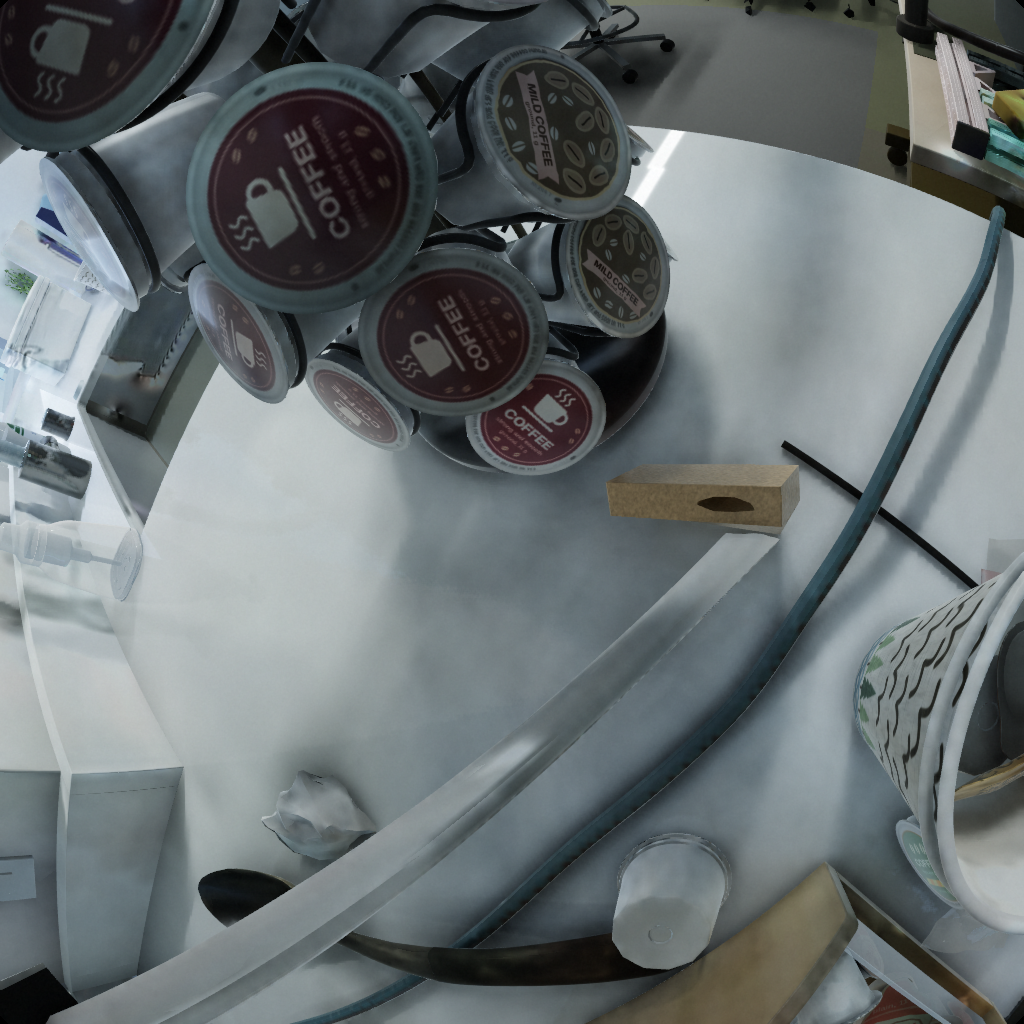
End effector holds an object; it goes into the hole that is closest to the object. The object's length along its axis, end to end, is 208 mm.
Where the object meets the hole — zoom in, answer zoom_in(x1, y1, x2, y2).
zoom_in(670, 470, 870, 670)
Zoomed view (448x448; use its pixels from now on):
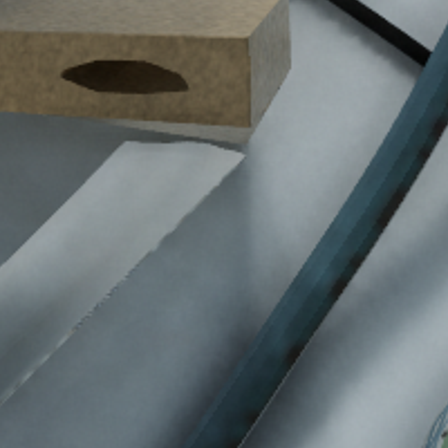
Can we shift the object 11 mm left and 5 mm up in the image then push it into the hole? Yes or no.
No. Tilt the object's rear end 3° left and 3° down in the image, pivoting on its leading end. Then make that move, and slide it straight in.
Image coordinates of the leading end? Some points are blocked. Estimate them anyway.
(185, 145)
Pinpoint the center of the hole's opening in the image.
(123, 76)
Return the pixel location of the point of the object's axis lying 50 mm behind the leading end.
(45, 328)
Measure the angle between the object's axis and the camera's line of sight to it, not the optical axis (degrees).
23°
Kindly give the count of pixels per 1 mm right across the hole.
7.5
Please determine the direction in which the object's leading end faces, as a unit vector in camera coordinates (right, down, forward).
[0.64, -0.27, 0.72]
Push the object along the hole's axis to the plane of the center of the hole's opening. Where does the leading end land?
(190, 139)
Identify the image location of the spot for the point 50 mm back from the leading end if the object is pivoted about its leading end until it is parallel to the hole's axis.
(13, 342)
